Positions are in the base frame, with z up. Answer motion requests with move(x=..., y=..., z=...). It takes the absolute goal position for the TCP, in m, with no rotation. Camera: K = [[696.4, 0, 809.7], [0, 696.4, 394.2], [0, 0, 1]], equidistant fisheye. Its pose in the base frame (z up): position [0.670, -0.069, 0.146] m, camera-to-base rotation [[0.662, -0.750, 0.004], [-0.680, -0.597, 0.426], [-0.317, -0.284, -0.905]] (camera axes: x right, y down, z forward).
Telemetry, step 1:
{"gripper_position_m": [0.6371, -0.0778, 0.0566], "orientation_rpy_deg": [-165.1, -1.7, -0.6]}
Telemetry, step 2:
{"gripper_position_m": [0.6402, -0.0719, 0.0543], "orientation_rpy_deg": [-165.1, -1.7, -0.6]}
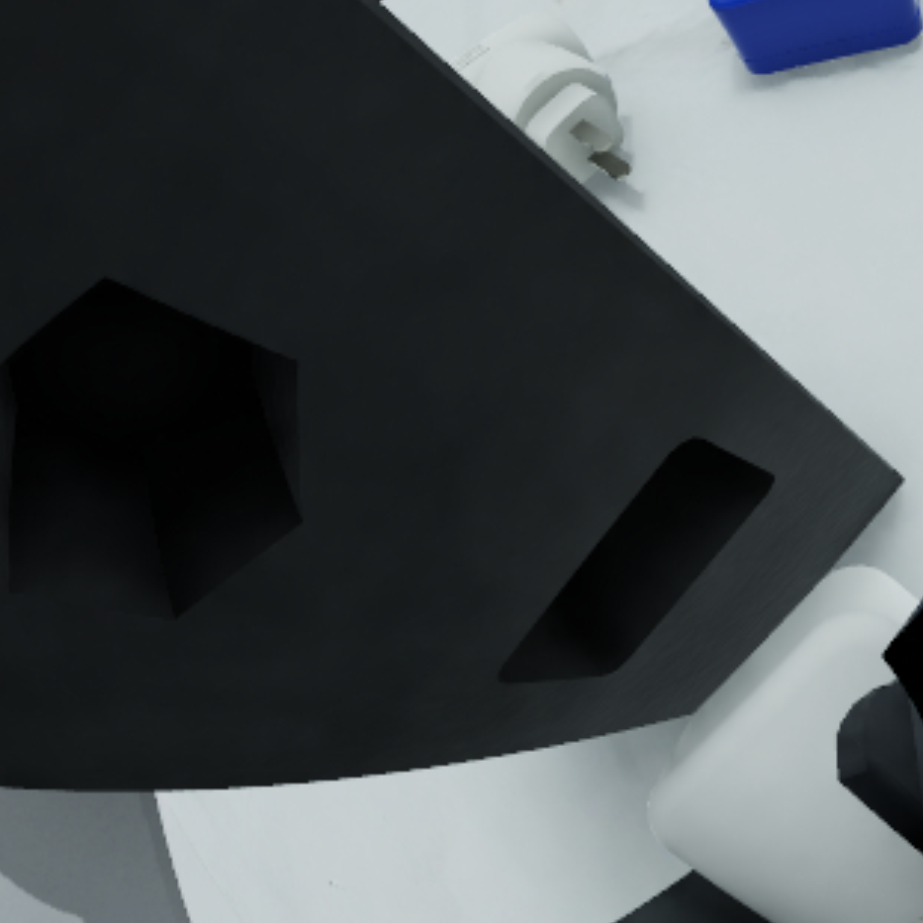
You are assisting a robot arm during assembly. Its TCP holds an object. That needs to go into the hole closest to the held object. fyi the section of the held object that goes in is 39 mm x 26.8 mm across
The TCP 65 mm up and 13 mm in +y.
move(x=0.6402, y=-0.0589, z=0.1193)

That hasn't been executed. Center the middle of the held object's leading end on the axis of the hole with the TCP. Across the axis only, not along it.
move(x=0.6398, y=-0.0719, z=0.0552)
